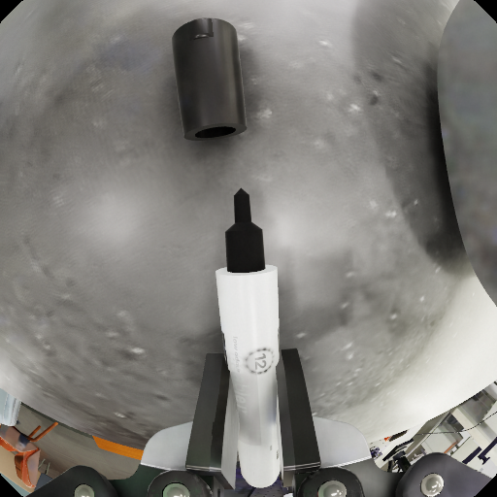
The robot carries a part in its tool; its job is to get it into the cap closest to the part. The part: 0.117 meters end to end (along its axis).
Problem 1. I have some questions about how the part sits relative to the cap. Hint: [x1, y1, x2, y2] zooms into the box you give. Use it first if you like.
[100, 70, 340, 310]
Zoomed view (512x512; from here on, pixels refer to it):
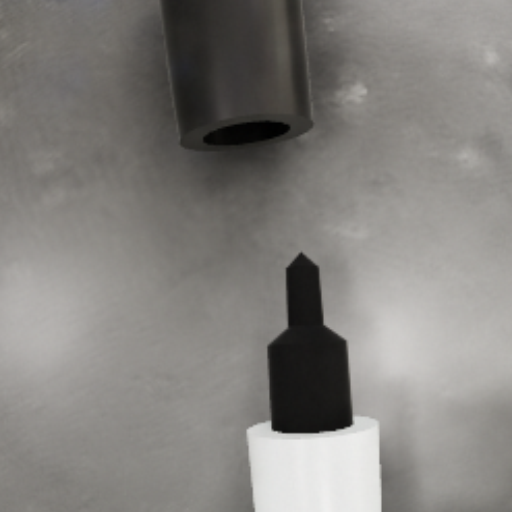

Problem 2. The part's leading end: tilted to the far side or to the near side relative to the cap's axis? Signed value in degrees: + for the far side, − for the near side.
10.4
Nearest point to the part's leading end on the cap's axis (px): [263, 256]
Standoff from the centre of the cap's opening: 15.2 mm
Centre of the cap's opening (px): [246, 133]

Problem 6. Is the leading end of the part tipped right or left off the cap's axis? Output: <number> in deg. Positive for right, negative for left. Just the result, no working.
4.4
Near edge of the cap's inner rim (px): [243, 122]
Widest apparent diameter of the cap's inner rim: 89 px
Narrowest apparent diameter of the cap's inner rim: 21 px
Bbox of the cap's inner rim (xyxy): [202, 121, 290, 145]
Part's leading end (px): [301, 251]
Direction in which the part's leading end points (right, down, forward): [-0.06, -0.99, -0.08]
